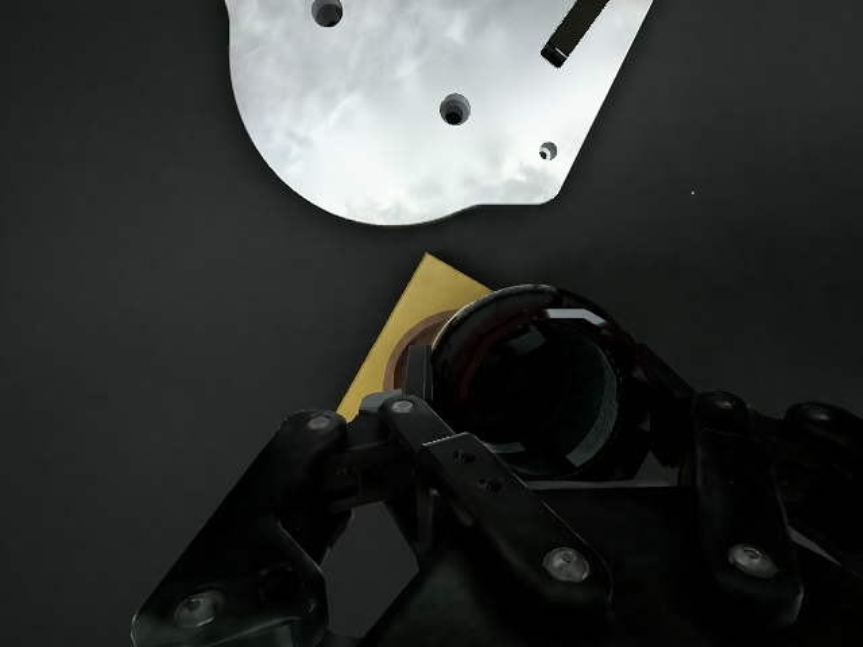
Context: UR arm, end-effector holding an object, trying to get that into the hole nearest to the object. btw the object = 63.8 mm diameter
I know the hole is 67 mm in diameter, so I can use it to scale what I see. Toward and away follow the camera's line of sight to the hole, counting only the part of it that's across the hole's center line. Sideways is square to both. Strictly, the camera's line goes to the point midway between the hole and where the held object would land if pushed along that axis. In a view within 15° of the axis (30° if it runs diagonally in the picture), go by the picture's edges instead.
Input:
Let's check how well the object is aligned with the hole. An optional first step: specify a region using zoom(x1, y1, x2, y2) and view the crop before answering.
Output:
zoom(250, 150, 690, 590)
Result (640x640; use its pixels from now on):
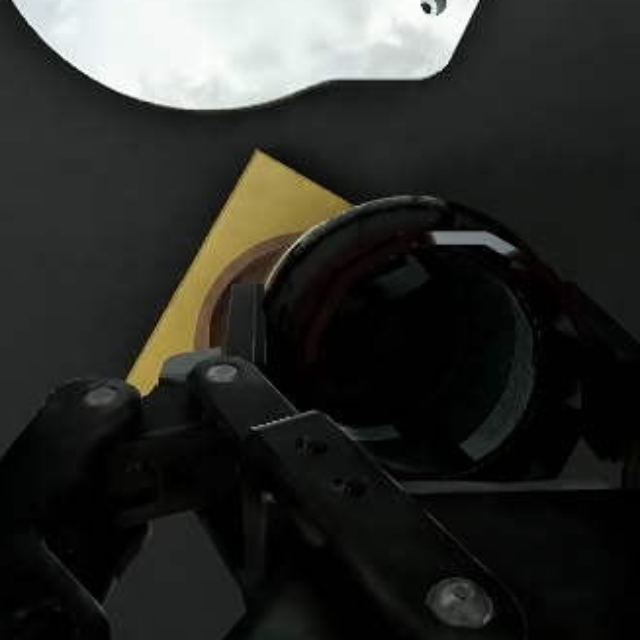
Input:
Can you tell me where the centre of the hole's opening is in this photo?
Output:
(310, 346)
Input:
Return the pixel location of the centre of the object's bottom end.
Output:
(355, 319)
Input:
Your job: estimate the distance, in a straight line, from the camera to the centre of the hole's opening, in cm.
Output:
24.2 cm
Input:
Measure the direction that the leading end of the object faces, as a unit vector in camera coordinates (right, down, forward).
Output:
[-0.01, 0.01, 1.00]
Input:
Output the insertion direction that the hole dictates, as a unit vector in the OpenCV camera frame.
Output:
[-0.02, -0.14, 0.99]
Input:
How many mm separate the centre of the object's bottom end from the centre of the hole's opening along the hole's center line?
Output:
4.7 mm
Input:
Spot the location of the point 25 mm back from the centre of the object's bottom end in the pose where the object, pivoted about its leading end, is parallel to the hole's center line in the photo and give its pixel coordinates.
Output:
(367, 339)
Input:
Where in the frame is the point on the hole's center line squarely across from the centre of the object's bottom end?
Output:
(311, 350)
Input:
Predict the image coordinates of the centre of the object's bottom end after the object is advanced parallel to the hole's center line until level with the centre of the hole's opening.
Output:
(353, 315)
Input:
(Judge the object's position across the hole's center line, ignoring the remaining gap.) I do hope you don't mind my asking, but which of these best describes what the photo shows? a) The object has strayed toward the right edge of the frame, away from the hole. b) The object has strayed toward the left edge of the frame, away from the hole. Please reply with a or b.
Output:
a
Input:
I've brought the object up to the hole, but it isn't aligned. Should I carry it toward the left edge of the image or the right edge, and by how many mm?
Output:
The left edge, 16.8 mm
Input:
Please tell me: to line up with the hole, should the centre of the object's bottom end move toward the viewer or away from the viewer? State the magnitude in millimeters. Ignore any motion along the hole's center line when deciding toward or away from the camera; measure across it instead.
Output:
3.6 mm away
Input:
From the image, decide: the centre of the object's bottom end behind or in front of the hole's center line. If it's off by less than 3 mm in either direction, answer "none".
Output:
in front
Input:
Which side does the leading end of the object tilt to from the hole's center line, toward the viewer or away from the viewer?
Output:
away
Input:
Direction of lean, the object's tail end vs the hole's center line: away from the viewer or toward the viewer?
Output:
toward
